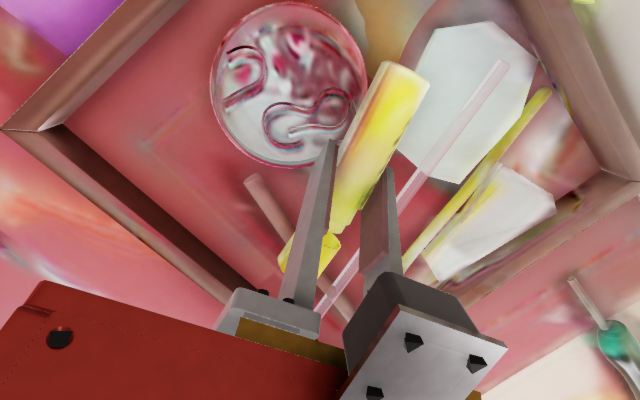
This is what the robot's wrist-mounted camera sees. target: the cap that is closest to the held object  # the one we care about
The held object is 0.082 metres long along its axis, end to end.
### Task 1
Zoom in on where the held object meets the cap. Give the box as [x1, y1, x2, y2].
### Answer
[260, 130, 470, 340]
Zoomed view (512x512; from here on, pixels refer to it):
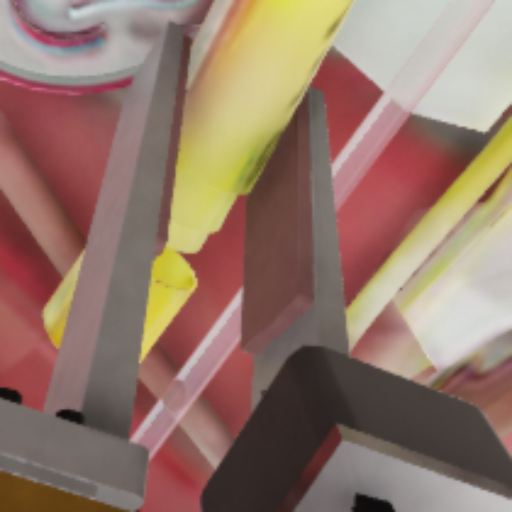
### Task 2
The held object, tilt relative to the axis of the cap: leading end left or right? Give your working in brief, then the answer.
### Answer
Leading end at (164, 230)
50 mm back along its center line: (276, 15)
If it were straight, that would be at (304, 32)
The difference has a component of 33.2 px left
At about 5.14 px/mm, that's 33.2 / 5.14 = 6.5 mm
Its tail end leans asin(6.5 / 50) = 7° that way, so its leading end points right
Answer: right
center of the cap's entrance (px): (149, 254)
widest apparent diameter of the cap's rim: 99 px
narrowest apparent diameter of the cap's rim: 36 px
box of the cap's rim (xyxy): [107, 222, 190, 287]
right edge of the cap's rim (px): (190, 283)
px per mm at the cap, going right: 4.7
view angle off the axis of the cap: 69°
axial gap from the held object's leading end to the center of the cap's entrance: 6.5 mm
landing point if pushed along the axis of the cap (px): (147, 253)
